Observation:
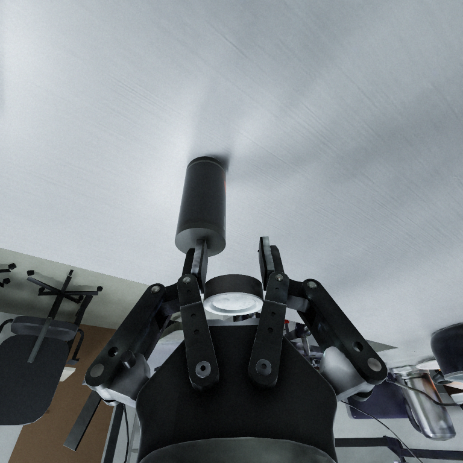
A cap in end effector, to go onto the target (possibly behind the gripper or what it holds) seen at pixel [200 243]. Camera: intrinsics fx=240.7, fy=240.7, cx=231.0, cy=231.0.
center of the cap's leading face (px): (233, 287)
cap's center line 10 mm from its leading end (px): (233, 301)
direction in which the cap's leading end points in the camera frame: [-0.01, -0.80, 0.60]
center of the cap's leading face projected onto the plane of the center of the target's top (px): (232, 243)
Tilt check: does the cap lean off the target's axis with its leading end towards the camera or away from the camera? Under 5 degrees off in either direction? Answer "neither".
neither
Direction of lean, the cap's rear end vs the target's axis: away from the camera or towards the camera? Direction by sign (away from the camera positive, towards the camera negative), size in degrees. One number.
1.4
